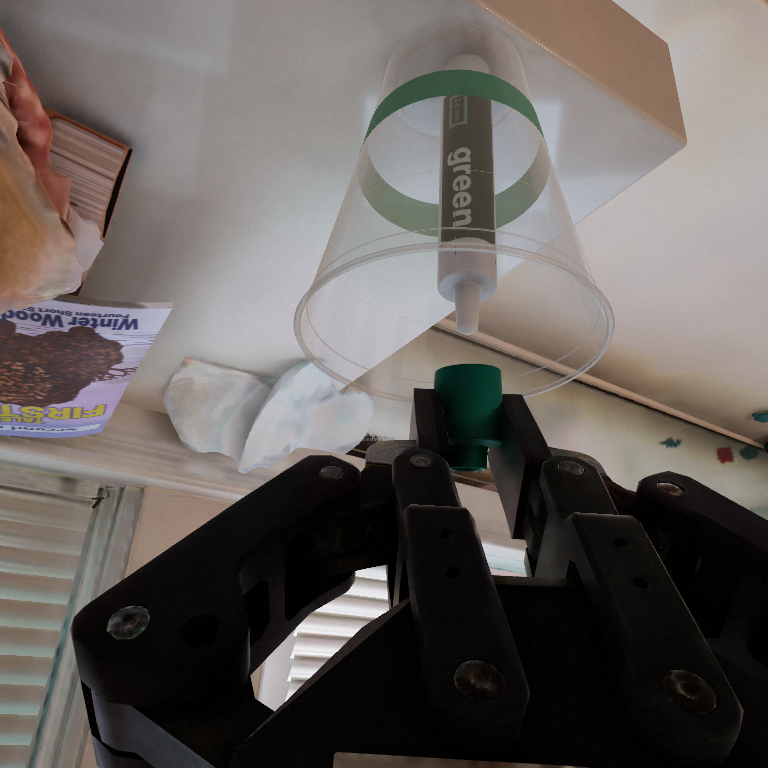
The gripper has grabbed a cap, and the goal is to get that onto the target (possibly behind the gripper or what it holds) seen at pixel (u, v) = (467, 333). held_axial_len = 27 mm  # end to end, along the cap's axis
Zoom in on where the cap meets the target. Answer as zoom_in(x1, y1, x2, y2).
zoom_in(380, 280, 620, 520)
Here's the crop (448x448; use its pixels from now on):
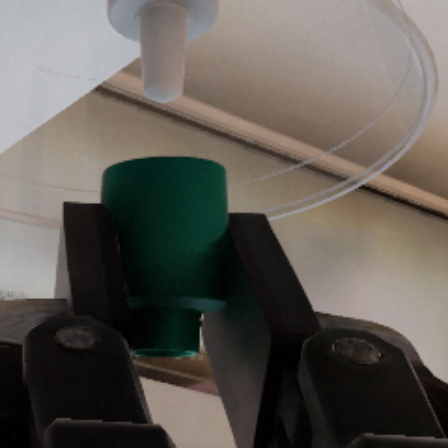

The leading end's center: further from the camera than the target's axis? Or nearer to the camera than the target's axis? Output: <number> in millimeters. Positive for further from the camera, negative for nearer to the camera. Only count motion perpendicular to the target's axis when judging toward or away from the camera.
-2

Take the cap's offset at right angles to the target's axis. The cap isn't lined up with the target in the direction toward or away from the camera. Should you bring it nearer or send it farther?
Farther

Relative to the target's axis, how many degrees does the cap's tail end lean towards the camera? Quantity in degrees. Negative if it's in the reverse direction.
-11.1

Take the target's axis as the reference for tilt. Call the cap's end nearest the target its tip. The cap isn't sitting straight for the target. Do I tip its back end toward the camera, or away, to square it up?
Toward

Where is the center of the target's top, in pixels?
(163, 99)

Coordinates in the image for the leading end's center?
(163, 169)

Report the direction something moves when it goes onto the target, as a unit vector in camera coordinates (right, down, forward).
[0.06, -0.90, 0.43]

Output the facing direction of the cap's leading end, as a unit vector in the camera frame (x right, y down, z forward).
[0.04, -0.97, 0.24]

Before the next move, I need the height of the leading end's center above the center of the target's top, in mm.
13 mm

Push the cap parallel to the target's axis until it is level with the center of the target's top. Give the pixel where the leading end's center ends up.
(163, 93)

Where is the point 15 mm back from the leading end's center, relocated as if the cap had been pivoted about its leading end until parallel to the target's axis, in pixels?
(163, 263)

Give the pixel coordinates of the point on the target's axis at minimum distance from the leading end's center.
(162, 175)
